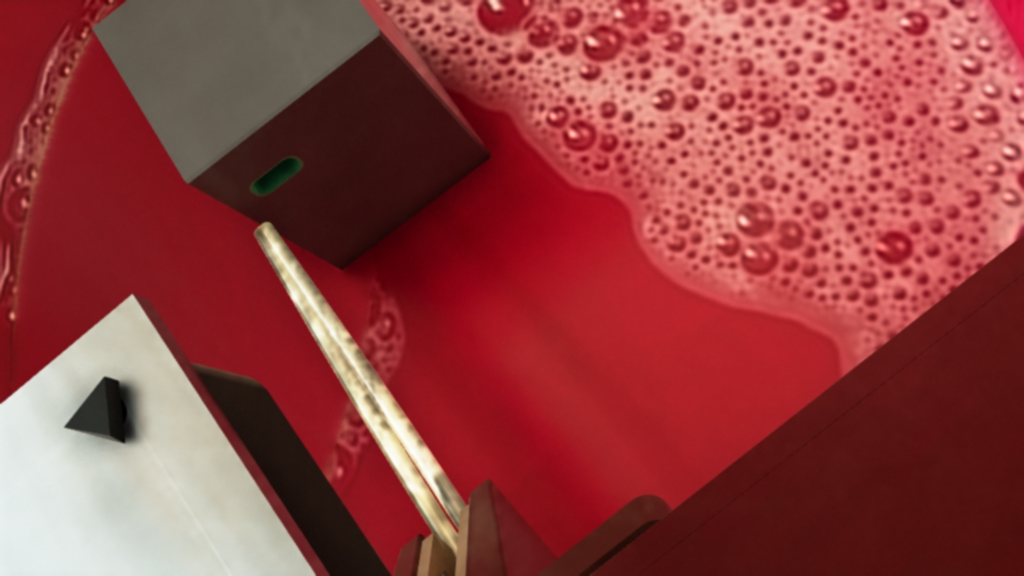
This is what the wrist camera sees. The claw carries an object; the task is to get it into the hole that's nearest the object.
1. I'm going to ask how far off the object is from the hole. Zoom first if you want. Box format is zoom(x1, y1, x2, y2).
zoom(110, 110, 400, 400)
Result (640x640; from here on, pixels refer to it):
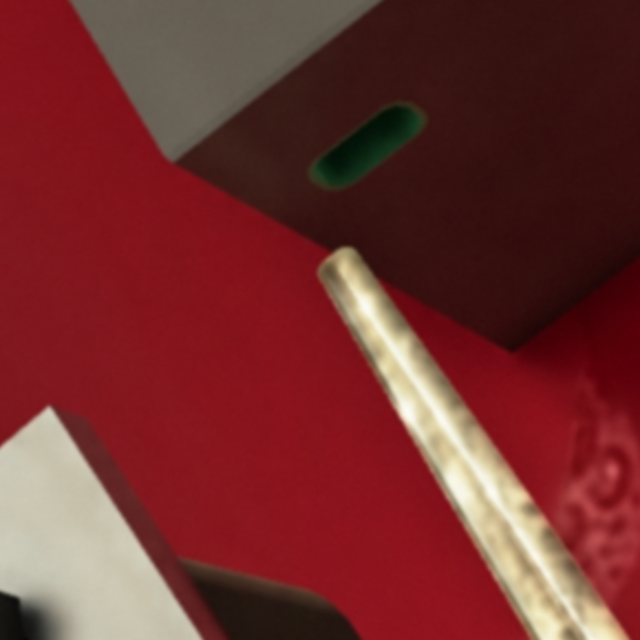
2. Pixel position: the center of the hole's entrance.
[368, 146]
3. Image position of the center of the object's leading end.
[333, 258]
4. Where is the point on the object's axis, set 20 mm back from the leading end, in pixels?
[468, 466]
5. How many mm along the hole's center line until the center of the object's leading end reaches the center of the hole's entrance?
4.5 mm
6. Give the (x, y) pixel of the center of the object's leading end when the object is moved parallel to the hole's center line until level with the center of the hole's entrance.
[303, 209]
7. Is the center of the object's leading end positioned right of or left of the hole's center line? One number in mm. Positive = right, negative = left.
-6.2
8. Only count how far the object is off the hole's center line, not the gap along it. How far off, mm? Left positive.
6.2 mm
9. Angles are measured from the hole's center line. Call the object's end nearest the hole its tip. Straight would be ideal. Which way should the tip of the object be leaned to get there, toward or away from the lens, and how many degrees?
Toward the lens, 7°
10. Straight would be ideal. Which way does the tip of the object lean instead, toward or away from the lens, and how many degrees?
Away from the lens, 7°
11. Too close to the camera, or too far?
Too far.
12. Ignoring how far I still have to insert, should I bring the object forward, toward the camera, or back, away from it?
I should bring it forward.
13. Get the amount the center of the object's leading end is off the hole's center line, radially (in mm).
6.9
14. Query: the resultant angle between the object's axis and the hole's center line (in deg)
7
